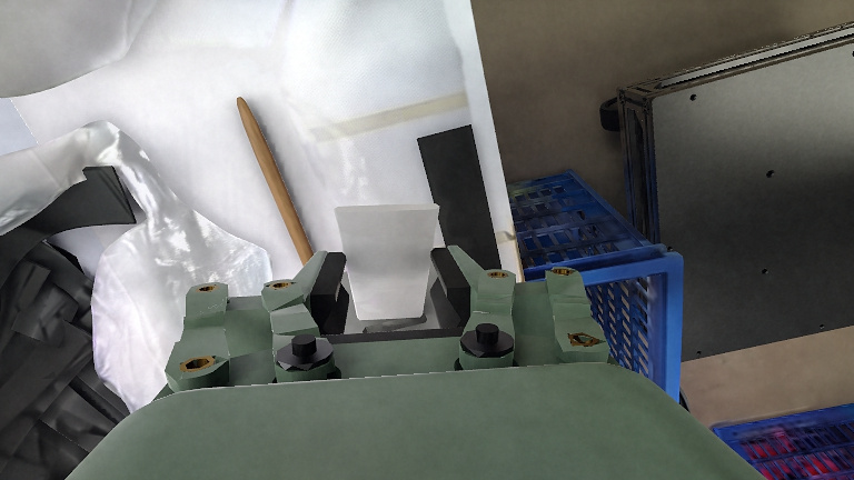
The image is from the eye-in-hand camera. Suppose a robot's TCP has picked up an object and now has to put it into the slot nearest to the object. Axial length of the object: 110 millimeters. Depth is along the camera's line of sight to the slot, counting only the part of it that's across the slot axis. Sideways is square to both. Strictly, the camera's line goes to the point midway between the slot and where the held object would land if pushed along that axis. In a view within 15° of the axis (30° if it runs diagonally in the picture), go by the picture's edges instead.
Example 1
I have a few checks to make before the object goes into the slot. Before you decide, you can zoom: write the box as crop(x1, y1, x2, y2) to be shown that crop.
crop(170, 60, 480, 370)
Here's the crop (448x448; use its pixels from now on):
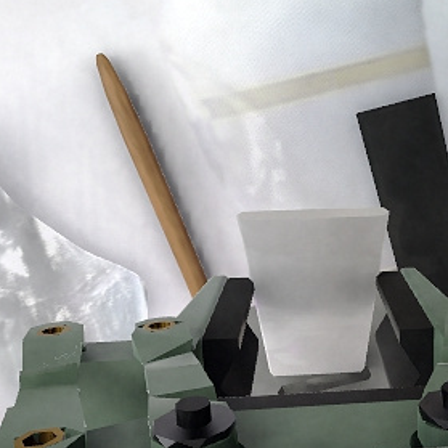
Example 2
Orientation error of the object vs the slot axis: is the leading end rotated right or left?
left
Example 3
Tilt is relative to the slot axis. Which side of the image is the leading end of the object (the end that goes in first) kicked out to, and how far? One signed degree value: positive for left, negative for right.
7°
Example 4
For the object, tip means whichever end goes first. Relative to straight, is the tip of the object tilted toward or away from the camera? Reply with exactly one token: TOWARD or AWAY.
AWAY
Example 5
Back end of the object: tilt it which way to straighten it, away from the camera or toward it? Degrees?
Away from the camera, 27°
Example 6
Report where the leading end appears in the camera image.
[317, 370]
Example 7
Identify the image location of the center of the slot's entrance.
[324, 382]
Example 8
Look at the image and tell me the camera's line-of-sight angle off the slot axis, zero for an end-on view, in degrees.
44°
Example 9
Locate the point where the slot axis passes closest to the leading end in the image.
[320, 374]
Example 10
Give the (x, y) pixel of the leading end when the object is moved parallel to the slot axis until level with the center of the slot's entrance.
[321, 378]
